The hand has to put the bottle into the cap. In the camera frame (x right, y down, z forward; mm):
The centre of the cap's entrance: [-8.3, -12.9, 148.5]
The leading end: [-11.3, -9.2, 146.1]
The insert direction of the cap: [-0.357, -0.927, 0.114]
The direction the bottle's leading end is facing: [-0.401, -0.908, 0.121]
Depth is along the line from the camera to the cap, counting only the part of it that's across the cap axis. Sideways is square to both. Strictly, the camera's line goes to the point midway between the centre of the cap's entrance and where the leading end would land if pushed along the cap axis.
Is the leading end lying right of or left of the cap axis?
Left
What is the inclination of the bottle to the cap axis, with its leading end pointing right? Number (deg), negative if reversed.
-3
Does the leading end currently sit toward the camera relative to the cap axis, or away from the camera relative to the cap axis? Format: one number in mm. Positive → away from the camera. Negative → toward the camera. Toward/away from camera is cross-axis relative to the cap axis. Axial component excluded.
-2
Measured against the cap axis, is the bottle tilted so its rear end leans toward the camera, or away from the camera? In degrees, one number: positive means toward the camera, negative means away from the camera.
1
